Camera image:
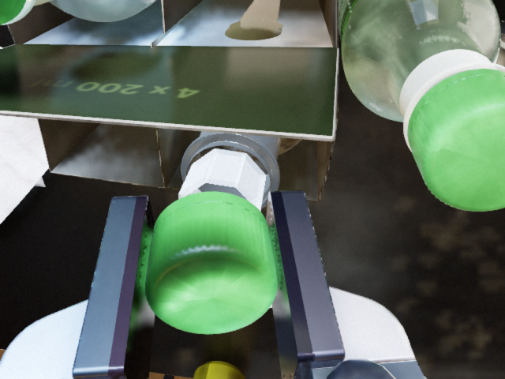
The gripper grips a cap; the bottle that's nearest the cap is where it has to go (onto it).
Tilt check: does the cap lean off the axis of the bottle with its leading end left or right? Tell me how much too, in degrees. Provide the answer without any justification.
left, 12°
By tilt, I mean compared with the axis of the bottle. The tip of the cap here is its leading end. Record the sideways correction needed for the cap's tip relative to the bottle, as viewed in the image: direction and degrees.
Right, 12°
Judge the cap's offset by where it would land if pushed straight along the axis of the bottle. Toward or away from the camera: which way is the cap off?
Away from the camera
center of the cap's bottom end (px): (211, 237)
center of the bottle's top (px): (218, 213)
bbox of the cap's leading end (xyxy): [152, 190, 268, 276]
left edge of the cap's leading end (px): (153, 228)
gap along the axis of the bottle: 6.5 mm
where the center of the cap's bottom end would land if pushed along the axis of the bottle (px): (217, 218)
